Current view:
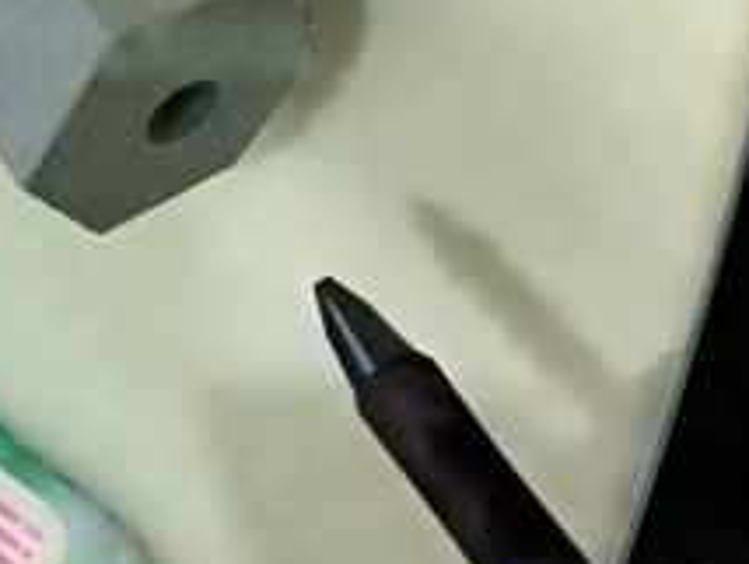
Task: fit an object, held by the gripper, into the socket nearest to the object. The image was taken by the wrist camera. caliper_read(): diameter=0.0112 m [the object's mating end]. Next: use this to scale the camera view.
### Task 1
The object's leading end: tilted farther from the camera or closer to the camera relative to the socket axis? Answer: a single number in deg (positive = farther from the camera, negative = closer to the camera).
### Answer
4

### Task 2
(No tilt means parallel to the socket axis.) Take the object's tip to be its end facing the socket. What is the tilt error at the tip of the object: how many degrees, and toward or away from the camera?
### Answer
4° away from the camera

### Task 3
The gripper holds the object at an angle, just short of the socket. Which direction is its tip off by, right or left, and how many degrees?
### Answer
Right, 5 degrees

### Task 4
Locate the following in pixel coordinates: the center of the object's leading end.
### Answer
(321, 282)

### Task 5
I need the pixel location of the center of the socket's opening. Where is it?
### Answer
(183, 113)

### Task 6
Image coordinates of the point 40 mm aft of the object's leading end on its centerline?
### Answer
(514, 548)

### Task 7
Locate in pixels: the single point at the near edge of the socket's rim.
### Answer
(169, 96)

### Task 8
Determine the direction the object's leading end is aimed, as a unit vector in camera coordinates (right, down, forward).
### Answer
[-0.58, -0.70, 0.41]

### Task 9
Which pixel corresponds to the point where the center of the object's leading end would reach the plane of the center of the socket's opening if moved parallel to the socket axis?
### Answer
(182, 113)
